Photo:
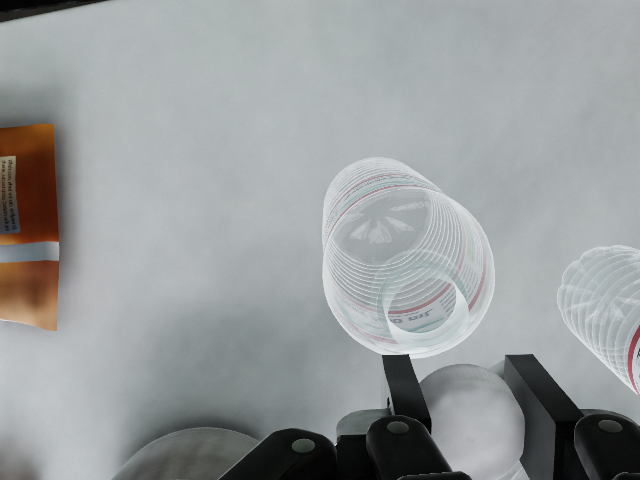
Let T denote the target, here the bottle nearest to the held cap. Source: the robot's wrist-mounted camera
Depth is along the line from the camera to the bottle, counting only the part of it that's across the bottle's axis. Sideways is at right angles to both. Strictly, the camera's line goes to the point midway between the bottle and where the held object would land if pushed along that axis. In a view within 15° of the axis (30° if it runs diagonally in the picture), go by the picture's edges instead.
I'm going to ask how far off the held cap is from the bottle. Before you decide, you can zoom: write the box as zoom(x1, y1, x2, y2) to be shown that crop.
zoom(290, 130, 640, 480)
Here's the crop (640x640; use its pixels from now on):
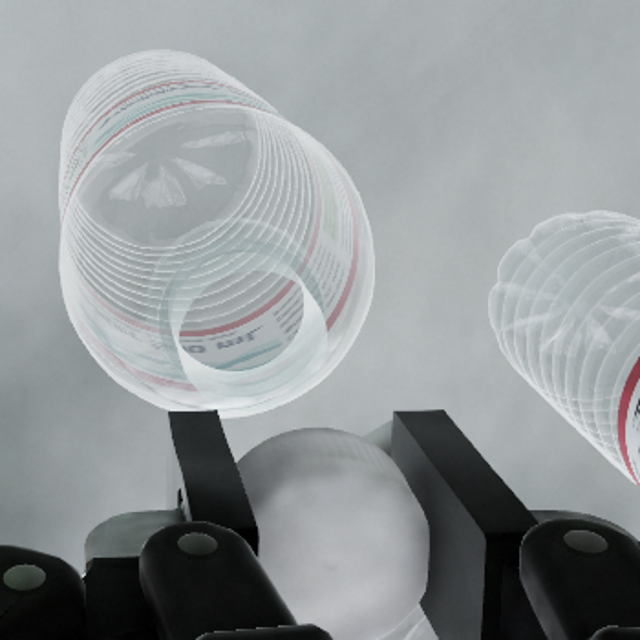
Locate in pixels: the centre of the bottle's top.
[242, 320]
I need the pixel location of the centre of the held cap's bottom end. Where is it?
[312, 521]
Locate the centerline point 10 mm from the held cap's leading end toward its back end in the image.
[329, 558]
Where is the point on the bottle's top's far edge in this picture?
[275, 391]
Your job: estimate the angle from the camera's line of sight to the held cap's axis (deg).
30 degrees
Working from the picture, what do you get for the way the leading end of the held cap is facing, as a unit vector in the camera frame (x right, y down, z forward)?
[0.01, -0.21, 0.98]
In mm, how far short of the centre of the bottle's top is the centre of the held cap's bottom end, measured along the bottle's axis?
40.8 mm
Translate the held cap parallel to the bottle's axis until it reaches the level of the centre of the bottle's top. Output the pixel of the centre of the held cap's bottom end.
[260, 403]
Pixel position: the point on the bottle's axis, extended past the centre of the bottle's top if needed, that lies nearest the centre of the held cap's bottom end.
[290, 418]
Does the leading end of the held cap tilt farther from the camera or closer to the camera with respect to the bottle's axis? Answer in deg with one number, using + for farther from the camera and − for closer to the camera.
1
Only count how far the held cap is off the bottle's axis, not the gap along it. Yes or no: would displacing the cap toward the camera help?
Yes
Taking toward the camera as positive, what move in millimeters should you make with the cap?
15.3 mm
